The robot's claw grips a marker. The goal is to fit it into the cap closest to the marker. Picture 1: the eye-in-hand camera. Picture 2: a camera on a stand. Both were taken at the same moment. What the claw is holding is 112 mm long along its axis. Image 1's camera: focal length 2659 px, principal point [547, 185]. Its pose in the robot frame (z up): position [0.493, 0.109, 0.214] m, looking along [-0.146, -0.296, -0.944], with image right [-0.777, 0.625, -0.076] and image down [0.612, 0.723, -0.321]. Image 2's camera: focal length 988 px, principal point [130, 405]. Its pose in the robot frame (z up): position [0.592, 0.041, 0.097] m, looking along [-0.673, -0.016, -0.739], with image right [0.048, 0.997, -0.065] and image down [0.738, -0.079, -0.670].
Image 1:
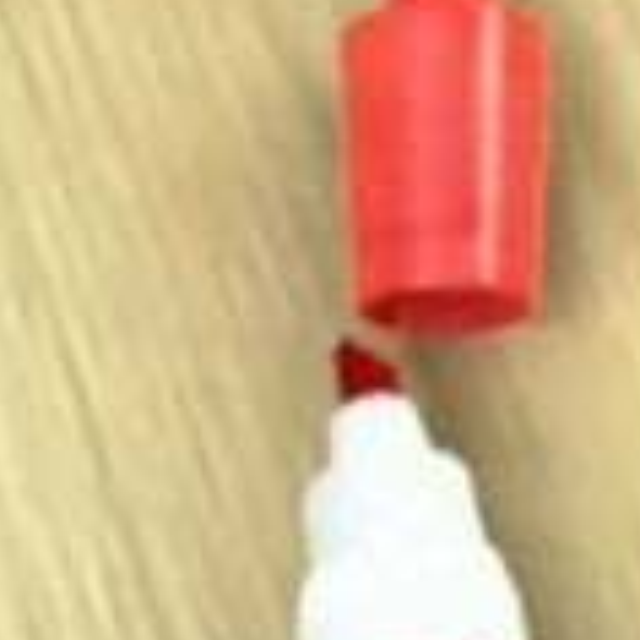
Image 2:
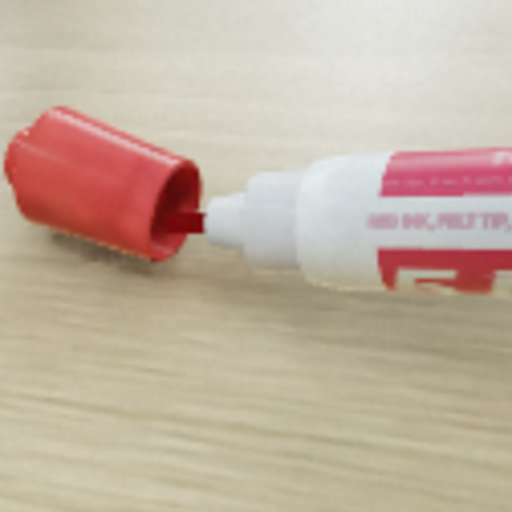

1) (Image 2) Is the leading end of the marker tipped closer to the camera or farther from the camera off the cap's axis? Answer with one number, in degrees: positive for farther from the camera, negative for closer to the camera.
2
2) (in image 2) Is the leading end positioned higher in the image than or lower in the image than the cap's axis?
lower
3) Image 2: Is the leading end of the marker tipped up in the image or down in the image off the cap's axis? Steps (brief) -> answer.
Leading end at [169, 223]
30 mm back along its center line: [387, 222]
If it were straight, that would be at [371, 298]
The difference has a component of 77.0 px up in the image
At about 8.38 px/mm, that's 77.0 / 8.38 = 9.2 mm
Its tail end leans asin(9.2 / 30) = 18° that way, so its leading end points down in the image
=> down
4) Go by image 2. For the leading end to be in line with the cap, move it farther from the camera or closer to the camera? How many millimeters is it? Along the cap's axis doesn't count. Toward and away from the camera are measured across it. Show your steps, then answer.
Image 2: leading end at [169, 223], cap at [175, 212]
Image 1: leading end at [352, 345], cap at [444, 311]
Let g be the gap along the axis, d the offset away from image 2's camera, and s the offset downward in image 2
s ≈ 1.7 mm
In image 2 it looks -0.3 mm out along the axis: 0.89 g + 0.45 d = -0.3
In image 1 it looks -7.3 mm across the axis (right is positive): 0.81 d - 0.59 s = -7.3
Solving: g = 3.6 mm, d = -7.8 mm
=> farther, 7.8 mm
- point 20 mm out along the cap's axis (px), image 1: [446, 559]
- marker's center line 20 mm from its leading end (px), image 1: [391, 573]
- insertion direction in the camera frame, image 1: [-0.02, -0.95, 0.33]
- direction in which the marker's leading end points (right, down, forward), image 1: [-0.19, -0.81, 0.55]
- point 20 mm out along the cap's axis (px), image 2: [298, 257]
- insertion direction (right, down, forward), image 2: [-0.82, -0.39, 0.43]
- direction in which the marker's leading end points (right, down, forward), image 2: [-0.87, -0.09, 0.49]
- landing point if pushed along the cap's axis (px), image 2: [147, 215]
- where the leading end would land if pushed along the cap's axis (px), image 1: [352, 300]
